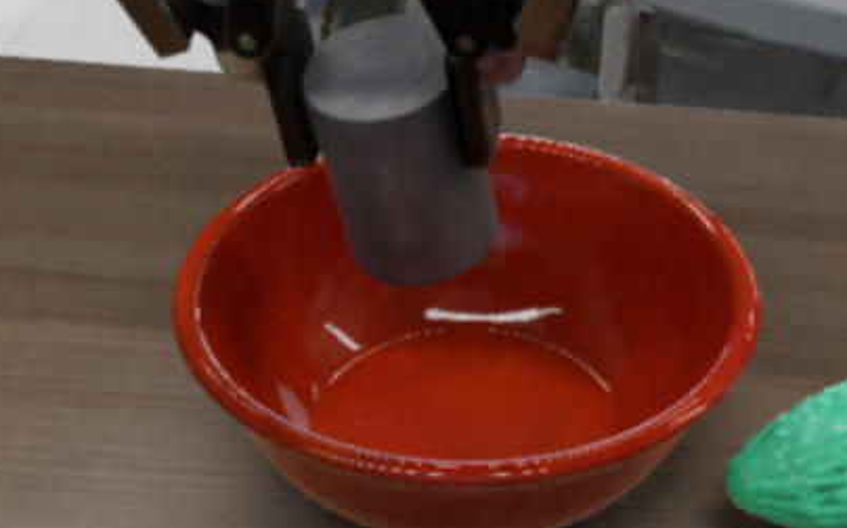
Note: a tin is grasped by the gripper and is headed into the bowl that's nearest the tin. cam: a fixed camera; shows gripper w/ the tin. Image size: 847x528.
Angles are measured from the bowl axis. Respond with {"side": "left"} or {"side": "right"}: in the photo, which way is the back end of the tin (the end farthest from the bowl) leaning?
{"side": "left"}

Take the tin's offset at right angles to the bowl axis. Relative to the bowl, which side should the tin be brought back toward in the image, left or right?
Right

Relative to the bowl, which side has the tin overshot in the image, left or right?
Left

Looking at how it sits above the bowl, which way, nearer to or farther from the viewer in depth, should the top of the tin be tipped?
Away from the viewer

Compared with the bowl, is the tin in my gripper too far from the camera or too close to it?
It's too far from the camera.
